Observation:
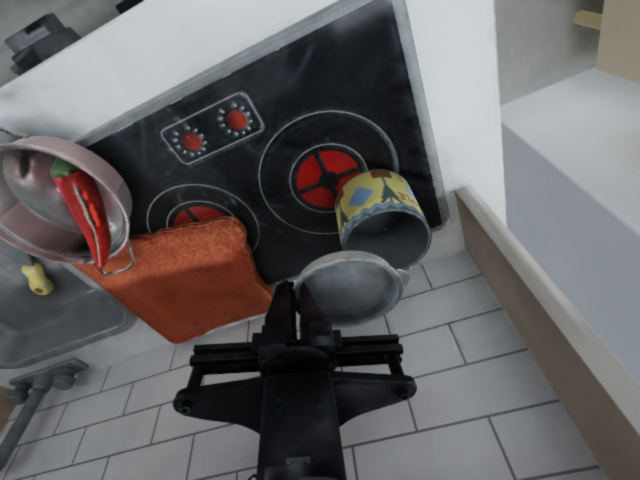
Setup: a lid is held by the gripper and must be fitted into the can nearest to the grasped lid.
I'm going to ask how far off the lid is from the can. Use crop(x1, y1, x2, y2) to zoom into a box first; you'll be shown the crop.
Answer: crop(160, 50, 460, 350)
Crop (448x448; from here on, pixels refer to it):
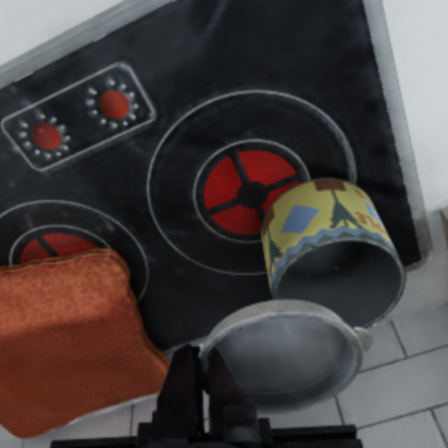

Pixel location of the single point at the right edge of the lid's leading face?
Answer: (348, 333)

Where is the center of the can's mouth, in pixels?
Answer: (338, 291)

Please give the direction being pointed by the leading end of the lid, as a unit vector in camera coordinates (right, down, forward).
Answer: [-0.07, -0.69, 0.72]

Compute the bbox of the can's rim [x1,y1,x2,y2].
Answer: [277, 241, 400, 334]

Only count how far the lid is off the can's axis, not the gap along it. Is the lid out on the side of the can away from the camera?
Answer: No

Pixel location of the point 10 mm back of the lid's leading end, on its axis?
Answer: (280, 370)

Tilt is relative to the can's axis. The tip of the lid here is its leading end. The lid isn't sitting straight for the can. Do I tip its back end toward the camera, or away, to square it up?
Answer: Toward

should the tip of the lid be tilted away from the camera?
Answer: yes

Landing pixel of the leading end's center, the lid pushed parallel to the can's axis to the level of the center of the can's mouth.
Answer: (266, 284)

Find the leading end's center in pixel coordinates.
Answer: (276, 349)
